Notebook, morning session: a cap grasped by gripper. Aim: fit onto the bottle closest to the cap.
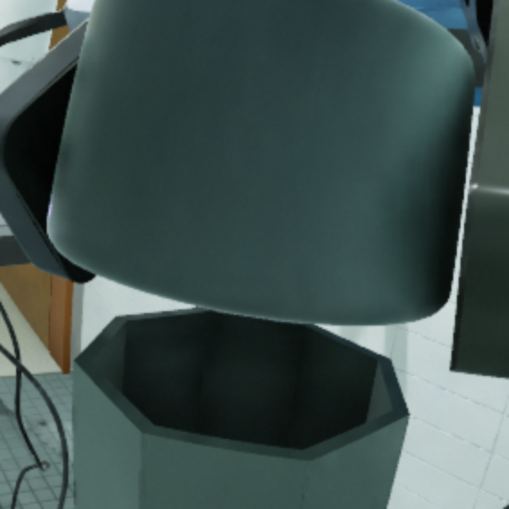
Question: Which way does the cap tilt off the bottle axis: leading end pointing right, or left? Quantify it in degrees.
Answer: left, 1°

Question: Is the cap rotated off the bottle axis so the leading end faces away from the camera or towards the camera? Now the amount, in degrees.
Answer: towards, 10°

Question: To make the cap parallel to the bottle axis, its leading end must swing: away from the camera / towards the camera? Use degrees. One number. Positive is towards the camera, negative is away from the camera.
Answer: -10

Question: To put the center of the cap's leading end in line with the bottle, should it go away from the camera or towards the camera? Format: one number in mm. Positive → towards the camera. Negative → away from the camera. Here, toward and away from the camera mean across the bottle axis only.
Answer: 0

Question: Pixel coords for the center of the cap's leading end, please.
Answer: [247, 285]

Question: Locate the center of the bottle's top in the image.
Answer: [247, 366]

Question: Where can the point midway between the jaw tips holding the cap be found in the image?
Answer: [211, 289]

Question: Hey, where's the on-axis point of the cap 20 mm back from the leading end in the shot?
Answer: [283, 71]

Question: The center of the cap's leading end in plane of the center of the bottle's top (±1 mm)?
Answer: no

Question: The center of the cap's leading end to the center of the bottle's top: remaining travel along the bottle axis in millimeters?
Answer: 8 mm

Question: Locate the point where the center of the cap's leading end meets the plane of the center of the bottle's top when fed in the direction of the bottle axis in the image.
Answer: [237, 363]

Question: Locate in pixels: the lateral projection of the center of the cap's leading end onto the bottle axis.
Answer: [258, 287]
